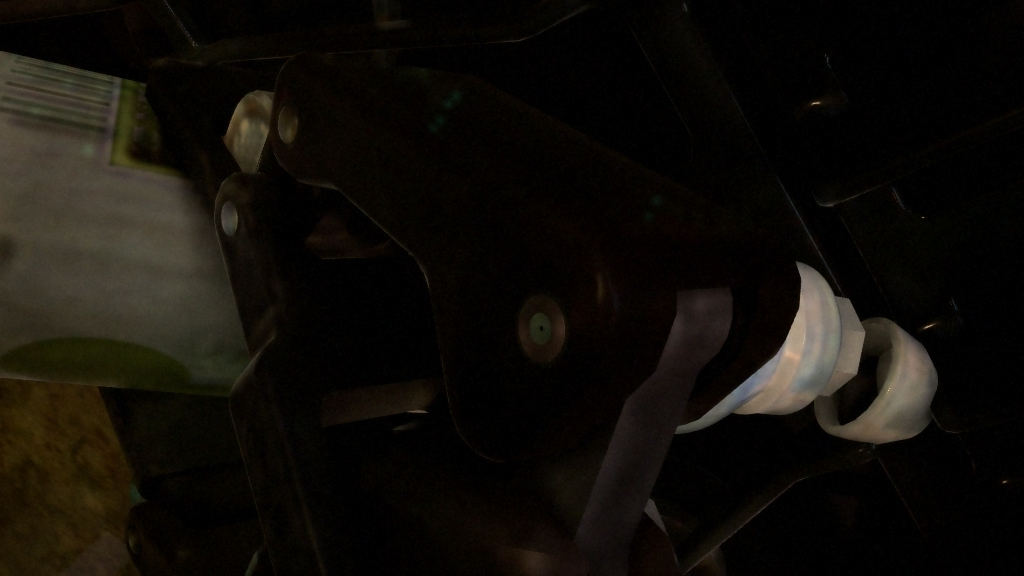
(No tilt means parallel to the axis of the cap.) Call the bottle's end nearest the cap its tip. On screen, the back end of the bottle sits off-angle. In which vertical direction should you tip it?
Up

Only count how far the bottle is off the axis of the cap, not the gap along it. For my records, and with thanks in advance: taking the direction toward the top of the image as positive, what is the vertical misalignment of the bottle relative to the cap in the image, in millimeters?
+3.6 mm

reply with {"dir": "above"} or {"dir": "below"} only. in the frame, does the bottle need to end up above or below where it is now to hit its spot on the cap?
{"dir": "below"}

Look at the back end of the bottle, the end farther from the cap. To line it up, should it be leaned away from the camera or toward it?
Away

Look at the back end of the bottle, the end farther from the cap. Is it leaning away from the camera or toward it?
Toward it

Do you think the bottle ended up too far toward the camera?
No
